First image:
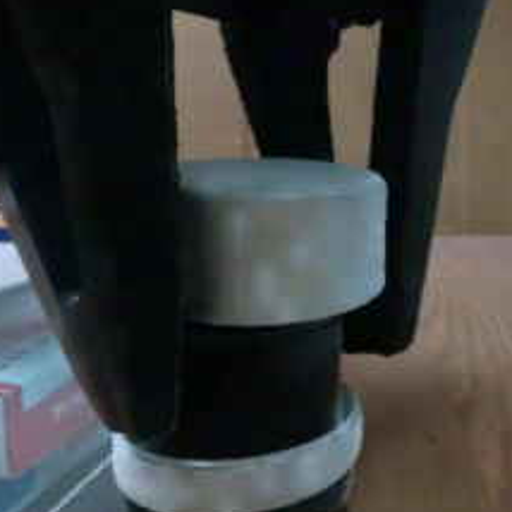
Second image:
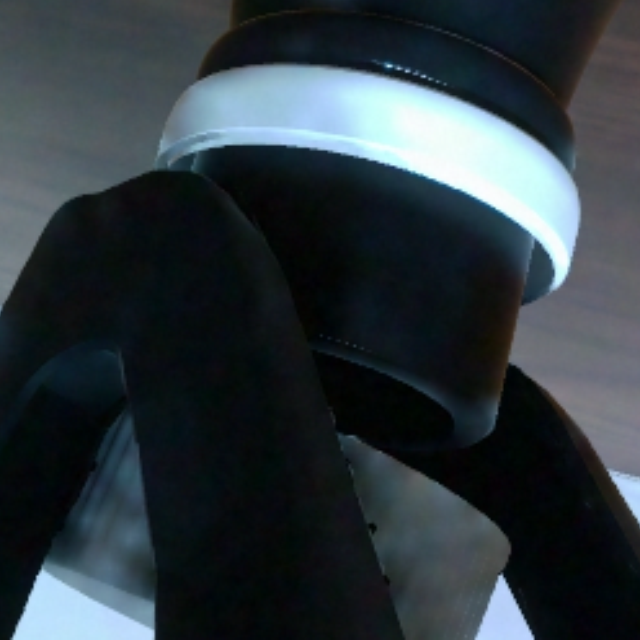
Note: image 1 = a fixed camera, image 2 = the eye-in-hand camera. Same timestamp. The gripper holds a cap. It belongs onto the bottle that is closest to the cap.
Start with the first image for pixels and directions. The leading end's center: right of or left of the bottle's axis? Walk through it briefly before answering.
Leading end at [265, 278], bottle at [243, 313]
Gap along the axis ≈ 4.4 mm
Pushed straight on, it lands at [265, 312]
Its miss has a component of 21.8 px right
Scale that way ≈ 8.07 px/mm
Offset = 21.8 / 8.07 = 2.7 mm
Answer: Right
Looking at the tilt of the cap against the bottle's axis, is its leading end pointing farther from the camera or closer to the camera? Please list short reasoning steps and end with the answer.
If it were straight, the cap would be seen about 79° from end-on
It's seen about 71° from end-on
Its rear end leans 79 - 71 = 8° closer to the camera, so its leading end points farther from the camera
Answer: Farther
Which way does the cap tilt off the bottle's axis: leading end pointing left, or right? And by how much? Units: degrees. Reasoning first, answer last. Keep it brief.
Leading end at [265, 278]
10 mm back along its center line: [265, 202]
If it were straight, that would be at [264, 200]
The difference has a component of 0.8 px right
At about 8.11 px/mm, that's 0.8 / 8.11 = 0.1 mm
Its rear end leans asin(0.1 / 10) = 1° that way, so its leading end points left
Answer: Left, 1°
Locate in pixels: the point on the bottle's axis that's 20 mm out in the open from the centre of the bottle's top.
[242, 156]
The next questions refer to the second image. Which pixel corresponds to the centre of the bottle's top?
[311, 391]
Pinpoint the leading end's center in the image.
[299, 462]
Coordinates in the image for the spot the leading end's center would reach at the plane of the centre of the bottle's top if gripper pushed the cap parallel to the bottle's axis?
[314, 402]
